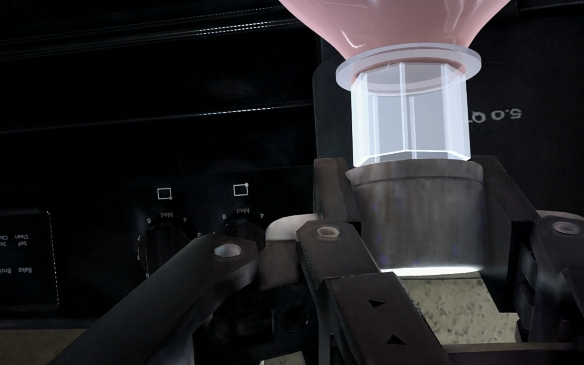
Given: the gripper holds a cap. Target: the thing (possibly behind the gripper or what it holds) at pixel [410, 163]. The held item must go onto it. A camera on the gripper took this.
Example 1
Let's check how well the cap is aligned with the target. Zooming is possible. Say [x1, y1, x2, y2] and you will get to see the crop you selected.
[310, 130, 500, 320]
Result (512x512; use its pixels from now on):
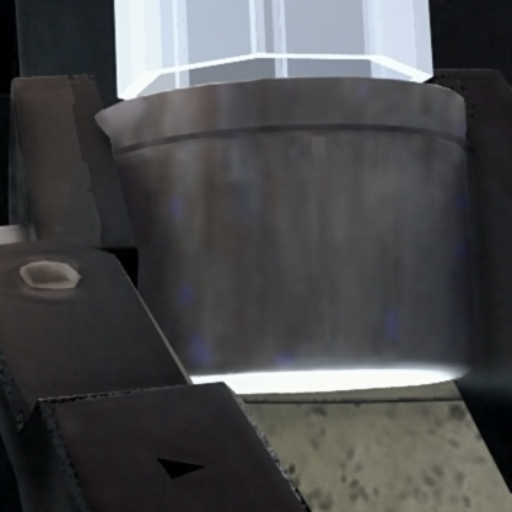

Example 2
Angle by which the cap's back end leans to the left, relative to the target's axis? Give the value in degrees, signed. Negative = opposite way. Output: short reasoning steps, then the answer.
Leading end at [273, 111]
20 mm back along its center line: [288, 343]
If it were straight, that would be at [285, 343]
The difference has a component of 2.3 px to the right
At about 12.03 px/mm, that's 2.3 / 12.03 = 0.2 mm
Its back end leans asin(0.2 / 20) = 1° that way, so its leading end points to the left
Answer: -1

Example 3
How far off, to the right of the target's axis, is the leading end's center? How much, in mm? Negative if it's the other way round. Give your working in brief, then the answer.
Leading end at [273, 111], target at [270, 89]
Gap along the axis ≈ 1.6 mm
Pushed straight on, it lands at [272, 93]
Its miss has a component of 1.6 px to the right
Scale that way ≈ 11.77 px/mm
Offset = 1.6 / 11.77 = 0.1 mm
Answer: 0.1

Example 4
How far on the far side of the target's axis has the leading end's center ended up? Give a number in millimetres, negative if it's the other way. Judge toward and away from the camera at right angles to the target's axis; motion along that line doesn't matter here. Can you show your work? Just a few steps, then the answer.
Leading end at [273, 111], target at [270, 89]
Gap along the axis ≈ 1.6 mm
Pushed straight on, it lands at [272, 93]
Its miss has a component of 4.2 px further from the camera
Scale that way ≈ 2.44 px/mm
Offset = 4.2 / 2.44 = 1.7 mm
Answer: 1.7

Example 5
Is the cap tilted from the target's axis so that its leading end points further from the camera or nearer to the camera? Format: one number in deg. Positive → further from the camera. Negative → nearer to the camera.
0
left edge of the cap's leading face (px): [88, 123]
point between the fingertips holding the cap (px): [245, 171]
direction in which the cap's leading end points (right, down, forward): [-0.03, -0.98, 0.20]
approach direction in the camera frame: [-0.02, -0.98, 0.19]
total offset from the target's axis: 1.7 mm
